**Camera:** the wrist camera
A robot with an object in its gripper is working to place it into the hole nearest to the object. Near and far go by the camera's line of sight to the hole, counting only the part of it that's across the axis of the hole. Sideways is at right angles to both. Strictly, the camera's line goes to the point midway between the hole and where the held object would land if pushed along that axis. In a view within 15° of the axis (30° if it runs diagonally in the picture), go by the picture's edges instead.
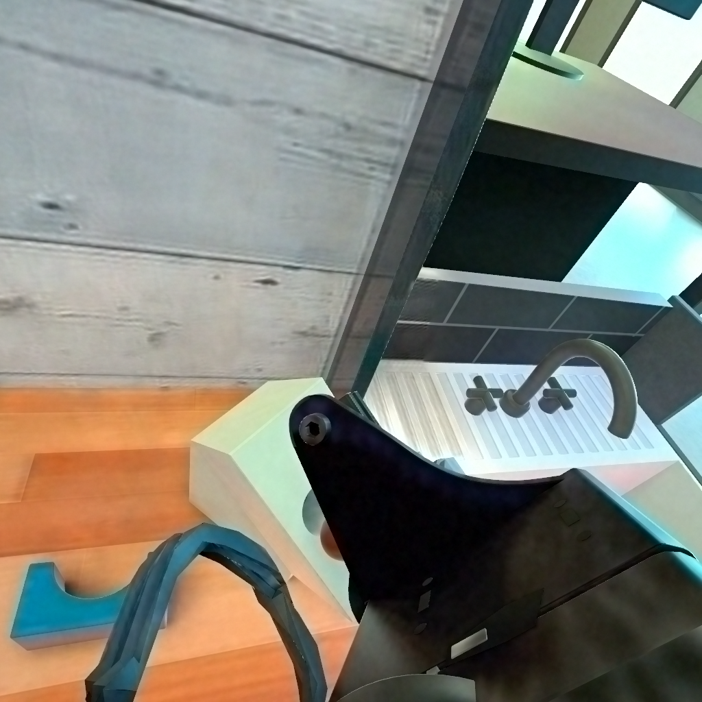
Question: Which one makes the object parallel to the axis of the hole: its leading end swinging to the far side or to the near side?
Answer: far side

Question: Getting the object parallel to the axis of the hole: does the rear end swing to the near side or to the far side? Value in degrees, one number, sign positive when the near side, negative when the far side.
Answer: 5.9

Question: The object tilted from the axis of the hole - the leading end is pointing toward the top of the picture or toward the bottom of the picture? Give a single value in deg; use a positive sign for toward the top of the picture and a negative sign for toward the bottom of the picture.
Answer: -22.8

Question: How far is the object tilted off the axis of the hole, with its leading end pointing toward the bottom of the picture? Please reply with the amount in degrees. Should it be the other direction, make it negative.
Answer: 22.8

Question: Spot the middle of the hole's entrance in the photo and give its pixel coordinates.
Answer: (326, 508)

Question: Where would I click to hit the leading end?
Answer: (333, 536)

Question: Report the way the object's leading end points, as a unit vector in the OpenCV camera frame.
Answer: [-0.73, 0.36, 0.59]

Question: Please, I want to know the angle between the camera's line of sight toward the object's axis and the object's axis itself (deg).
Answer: 45.0

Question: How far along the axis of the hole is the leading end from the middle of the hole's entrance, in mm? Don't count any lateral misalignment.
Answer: 13 mm

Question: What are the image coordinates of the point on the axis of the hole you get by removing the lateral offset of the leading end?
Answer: (343, 515)

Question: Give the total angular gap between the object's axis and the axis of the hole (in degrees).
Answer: 23.5
